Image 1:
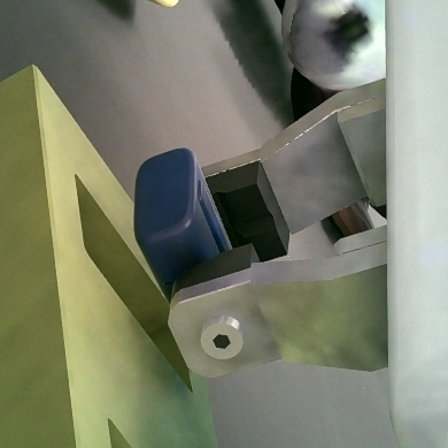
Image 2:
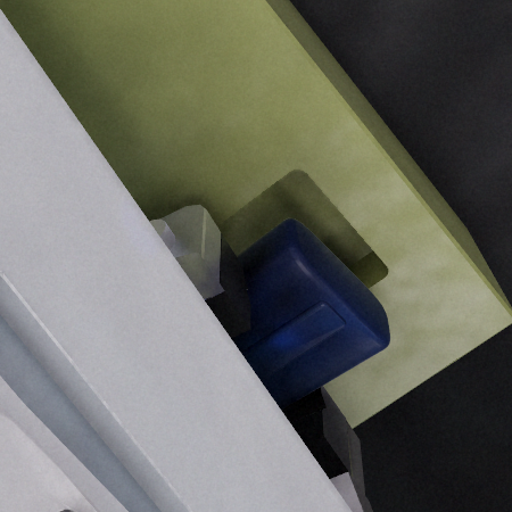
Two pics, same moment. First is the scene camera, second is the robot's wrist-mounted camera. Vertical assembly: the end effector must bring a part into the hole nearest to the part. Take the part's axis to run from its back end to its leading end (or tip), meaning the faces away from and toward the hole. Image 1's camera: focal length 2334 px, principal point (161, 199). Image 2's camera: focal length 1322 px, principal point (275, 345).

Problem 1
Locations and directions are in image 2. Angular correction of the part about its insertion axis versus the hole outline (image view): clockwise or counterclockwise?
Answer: clockwise

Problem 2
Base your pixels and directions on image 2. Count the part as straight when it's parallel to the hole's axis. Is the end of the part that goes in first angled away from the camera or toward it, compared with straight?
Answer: away

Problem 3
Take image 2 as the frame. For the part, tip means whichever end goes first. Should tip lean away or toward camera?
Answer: toward

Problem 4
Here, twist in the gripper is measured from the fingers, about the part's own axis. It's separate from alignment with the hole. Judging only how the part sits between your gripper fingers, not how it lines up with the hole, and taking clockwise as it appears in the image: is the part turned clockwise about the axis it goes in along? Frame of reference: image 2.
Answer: No

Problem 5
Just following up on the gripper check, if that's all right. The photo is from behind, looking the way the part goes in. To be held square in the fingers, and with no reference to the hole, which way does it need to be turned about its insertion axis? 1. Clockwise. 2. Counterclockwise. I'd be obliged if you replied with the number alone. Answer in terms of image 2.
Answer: 1

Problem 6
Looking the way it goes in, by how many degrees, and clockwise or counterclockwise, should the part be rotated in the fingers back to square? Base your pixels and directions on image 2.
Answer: It should be rotated 13° clockwise back to square.

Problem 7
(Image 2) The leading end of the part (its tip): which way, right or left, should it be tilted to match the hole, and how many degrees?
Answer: Left, 13°
